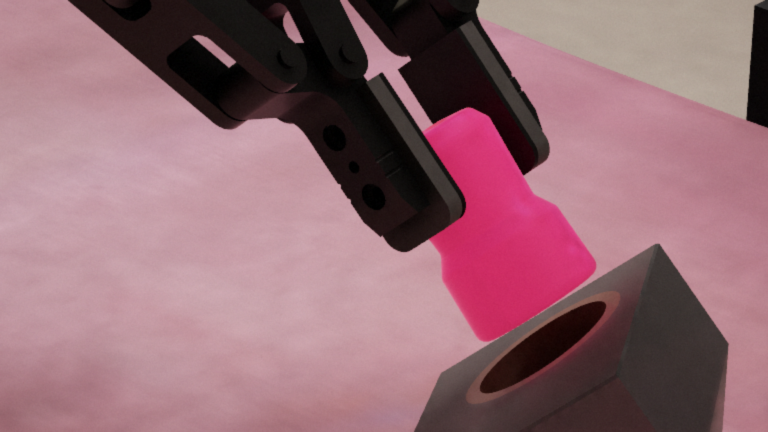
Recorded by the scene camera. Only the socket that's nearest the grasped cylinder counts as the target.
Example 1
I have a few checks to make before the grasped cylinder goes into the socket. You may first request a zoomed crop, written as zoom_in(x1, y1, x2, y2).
zoom_in(340, 42, 730, 432)
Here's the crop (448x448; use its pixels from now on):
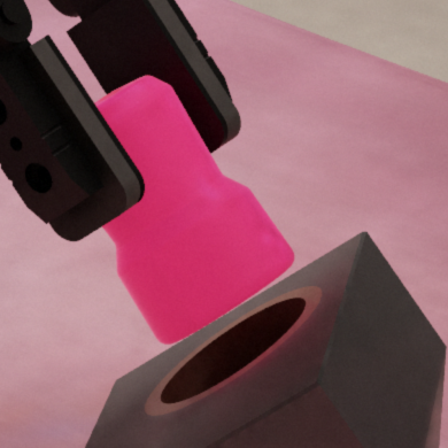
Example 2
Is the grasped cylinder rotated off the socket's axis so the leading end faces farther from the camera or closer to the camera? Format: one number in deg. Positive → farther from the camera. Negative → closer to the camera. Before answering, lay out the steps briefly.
Leading end at [231, 304]
30 mm back along its center line: [150, 181]
If it were straight, that would be at [147, 185]
The difference has a component of 3.9 px farther from the camera
At about 0.85 px/mm, that's 3.9 / 0.85 = 4.6 mm
Its rear end leans asin(4.6 / 30) = 9° that way, so its leading end points closer to the camera
Answer: -9
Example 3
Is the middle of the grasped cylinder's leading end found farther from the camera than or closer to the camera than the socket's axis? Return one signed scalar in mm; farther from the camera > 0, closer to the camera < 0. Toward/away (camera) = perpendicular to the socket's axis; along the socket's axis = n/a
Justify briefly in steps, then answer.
Leading end at [231, 304], socket at [232, 350]
Gap along the axis ≈ 8.2 mm
Pushed straight in, it lands at [254, 336]
Its miss has a component of 1.1 px closer to the camera
Scale that way ≈ 1.1 px/mm
Offset = 1.1 / 1.1 = 1.0 mm
Answer: -1.0
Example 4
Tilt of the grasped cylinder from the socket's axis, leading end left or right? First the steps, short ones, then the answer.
Leading end at [231, 304]
30 mm back along its center line: [150, 181]
If it were straight, that would be at [147, 185]
The difference has a component of 4.9 px right
At about 4.94 px/mm, that's 4.9 / 4.94 = 1.0 mm
Its rear end leans asin(1.0 / 30) = 2° that way, so its leading end points left
Answer: left
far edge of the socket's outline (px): [221, 334]
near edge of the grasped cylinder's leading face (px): [234, 308]
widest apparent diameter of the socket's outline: 175 px
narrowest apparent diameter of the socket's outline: 39 px
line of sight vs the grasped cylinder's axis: 86 deg
